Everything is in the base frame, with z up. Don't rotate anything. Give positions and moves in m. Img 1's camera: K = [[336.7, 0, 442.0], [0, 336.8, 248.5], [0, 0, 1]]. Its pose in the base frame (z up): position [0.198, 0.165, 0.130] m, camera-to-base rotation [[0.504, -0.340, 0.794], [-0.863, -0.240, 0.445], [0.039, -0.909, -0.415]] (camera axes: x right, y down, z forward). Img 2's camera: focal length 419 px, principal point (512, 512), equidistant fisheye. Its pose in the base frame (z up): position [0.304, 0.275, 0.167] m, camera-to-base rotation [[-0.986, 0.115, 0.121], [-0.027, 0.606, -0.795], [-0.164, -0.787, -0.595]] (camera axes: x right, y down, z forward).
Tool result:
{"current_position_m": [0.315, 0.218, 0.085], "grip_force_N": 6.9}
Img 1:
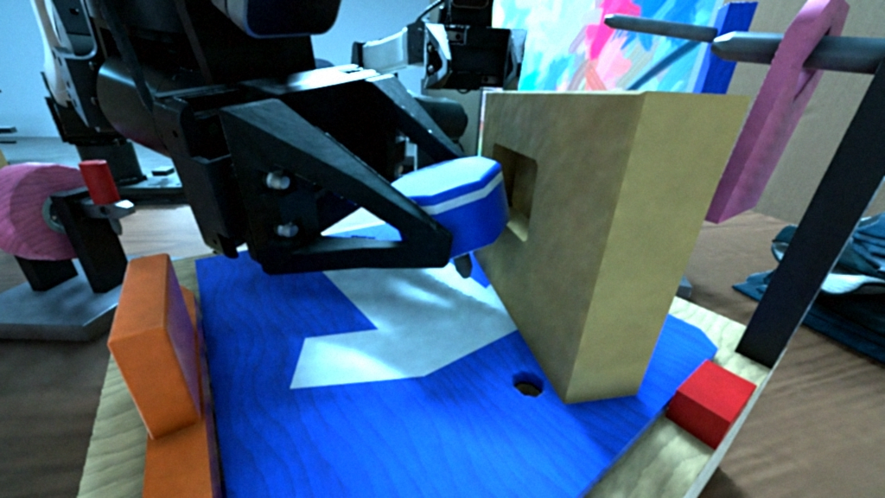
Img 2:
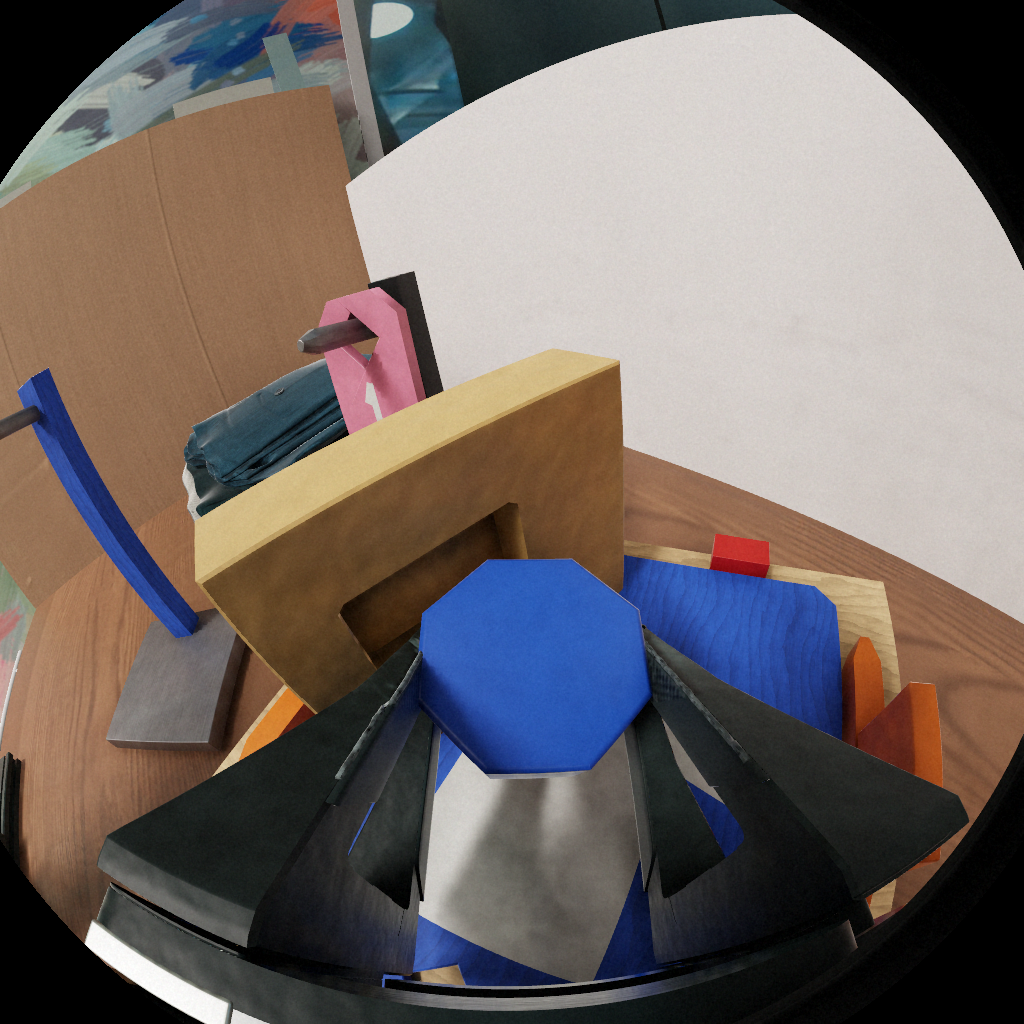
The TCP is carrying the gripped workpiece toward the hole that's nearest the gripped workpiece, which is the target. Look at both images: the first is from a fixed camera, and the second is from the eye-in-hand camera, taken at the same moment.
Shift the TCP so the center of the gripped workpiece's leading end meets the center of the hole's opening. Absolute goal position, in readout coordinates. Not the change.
[0.318, 0.214, 0.085]
